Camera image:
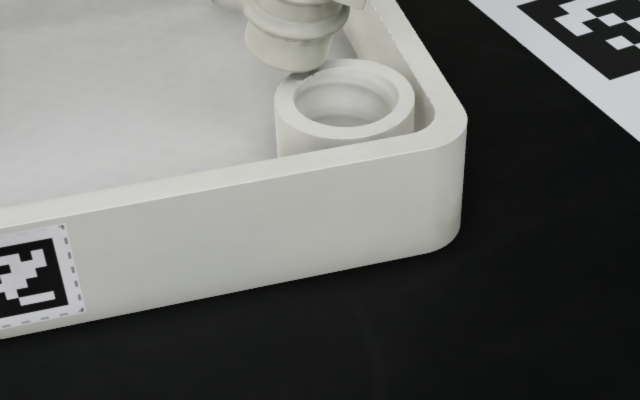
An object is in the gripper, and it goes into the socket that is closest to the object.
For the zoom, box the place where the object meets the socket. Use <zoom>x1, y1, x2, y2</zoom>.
<zoom>80, 0, 410, 330</zoom>
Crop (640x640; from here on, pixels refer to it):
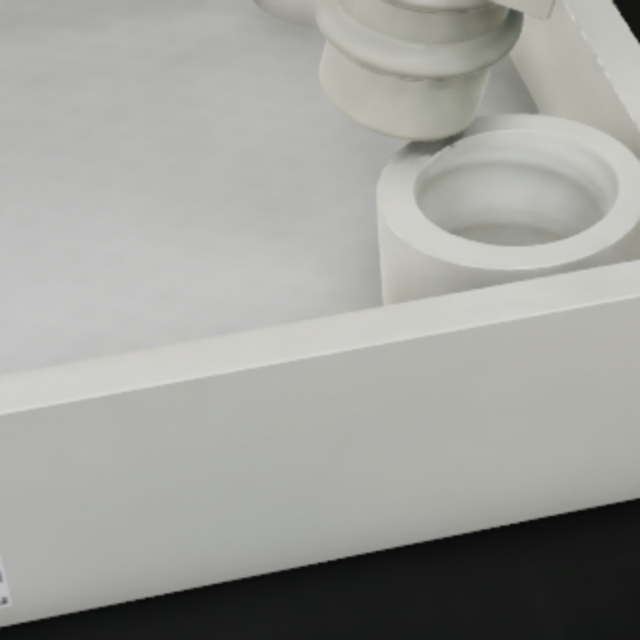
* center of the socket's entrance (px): (516, 186)
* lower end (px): (397, 94)
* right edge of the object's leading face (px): (476, 109)
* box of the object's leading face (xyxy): [317, 45, 476, 145]
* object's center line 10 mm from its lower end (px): (415, 27)
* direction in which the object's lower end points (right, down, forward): [-0.25, 0.71, 0.66]
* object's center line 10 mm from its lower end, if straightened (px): (392, 23)
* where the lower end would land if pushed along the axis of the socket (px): (399, 127)
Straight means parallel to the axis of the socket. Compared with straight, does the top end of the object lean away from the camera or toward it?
toward
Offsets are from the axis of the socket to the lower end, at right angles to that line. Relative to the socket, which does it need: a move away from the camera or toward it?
toward
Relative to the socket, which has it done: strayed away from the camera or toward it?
away
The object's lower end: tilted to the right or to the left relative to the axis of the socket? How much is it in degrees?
16° left
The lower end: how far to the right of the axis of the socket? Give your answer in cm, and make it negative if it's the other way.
-1.40
